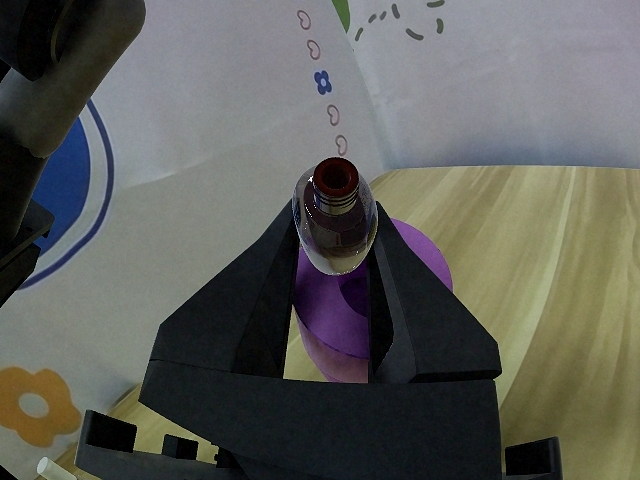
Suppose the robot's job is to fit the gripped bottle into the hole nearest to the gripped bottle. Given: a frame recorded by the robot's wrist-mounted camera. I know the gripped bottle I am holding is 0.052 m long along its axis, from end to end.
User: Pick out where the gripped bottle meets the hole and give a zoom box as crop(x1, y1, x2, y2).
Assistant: crop(190, 50, 490, 350)
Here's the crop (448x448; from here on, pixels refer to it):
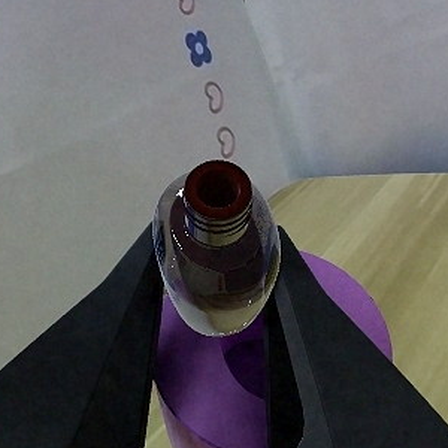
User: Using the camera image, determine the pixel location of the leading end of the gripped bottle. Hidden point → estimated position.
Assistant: (214, 281)
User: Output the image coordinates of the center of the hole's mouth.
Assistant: (273, 340)
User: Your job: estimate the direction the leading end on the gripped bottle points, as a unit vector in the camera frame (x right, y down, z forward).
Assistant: [0.03, 0.31, 0.95]
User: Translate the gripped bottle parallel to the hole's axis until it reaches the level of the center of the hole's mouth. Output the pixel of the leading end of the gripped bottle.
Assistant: (214, 295)
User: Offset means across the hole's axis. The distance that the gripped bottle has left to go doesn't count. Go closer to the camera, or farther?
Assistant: Closer.
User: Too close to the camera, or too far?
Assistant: Too far.
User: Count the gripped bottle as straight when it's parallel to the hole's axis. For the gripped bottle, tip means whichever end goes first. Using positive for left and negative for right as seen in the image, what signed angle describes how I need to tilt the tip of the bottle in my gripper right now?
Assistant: -3°
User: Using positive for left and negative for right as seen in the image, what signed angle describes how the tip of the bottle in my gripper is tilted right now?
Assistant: 3°
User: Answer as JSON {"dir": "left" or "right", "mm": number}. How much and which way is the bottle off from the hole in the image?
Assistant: {"dir": "left", "mm": 17.9}
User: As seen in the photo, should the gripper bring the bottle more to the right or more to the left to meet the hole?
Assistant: It should bring it more to the right.
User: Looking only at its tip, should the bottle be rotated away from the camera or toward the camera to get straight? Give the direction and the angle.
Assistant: Toward the camera, 18°
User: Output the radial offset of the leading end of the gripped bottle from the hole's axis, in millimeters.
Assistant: 21.9
